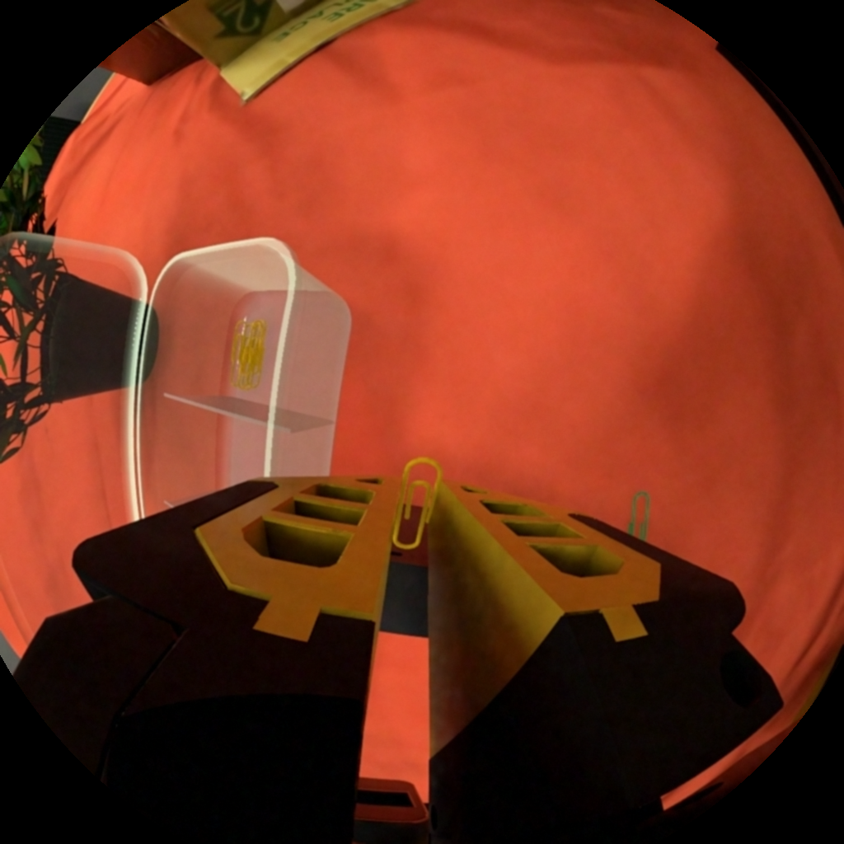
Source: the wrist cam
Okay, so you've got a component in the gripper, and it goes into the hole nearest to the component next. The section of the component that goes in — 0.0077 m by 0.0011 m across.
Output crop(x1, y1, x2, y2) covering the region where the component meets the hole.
crop(330, 440, 470, 580)
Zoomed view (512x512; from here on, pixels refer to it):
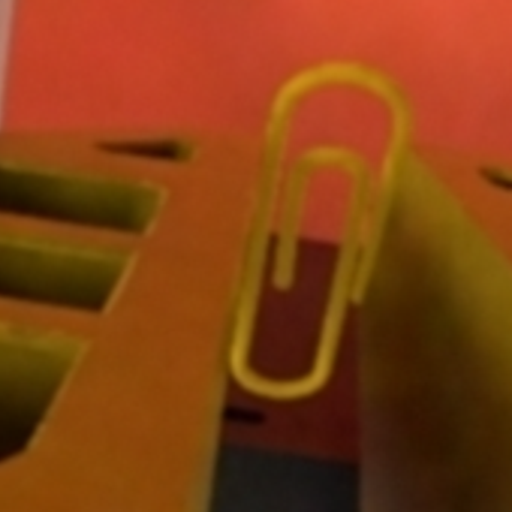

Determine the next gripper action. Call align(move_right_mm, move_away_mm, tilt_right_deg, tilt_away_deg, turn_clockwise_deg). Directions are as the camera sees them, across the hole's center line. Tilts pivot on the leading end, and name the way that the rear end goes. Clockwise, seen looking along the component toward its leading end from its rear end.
align(-4.7, 0.3, 0, 26, 3)
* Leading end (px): x=275, y=393
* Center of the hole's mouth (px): x=213, y=410
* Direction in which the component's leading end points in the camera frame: [-0.14, 0.83, 0.54]
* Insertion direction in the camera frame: [-0.16, 0.98, 0.12]
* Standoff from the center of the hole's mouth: 2.6 mm
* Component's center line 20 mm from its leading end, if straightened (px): x=313, y=163
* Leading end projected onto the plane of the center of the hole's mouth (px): x=270, y=421
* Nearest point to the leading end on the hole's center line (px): x=217, y=382
